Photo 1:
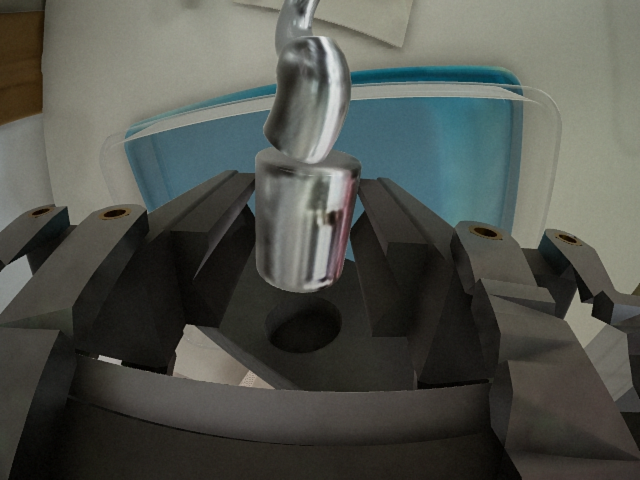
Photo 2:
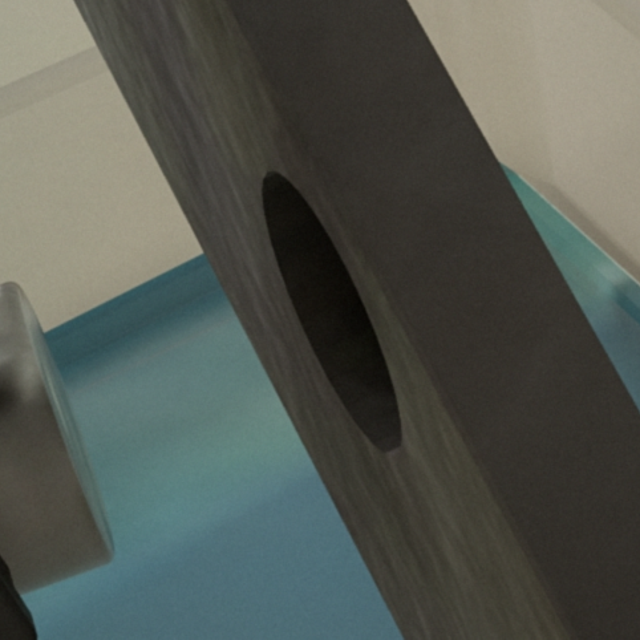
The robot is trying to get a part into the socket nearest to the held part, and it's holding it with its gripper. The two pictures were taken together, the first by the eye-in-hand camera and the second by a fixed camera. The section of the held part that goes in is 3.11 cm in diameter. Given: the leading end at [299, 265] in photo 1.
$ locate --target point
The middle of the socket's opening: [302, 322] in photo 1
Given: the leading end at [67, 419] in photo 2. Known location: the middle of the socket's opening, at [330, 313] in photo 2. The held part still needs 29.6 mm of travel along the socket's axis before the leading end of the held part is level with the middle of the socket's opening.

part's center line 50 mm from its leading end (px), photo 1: [312, 124]
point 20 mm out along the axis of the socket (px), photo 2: [158, 390]
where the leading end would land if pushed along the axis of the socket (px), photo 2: [322, 306]
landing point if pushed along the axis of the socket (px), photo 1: [308, 321]
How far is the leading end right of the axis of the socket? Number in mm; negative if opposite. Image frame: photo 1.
+2.3
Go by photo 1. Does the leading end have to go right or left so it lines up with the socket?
left
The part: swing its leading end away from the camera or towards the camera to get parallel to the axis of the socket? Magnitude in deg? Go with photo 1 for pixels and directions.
0 deg
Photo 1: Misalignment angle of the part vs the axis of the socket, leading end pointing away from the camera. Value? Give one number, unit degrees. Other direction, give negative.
0
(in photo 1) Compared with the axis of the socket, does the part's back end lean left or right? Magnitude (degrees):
right, 11 deg
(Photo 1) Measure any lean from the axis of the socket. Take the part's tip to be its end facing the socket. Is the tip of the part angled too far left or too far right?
Too far left
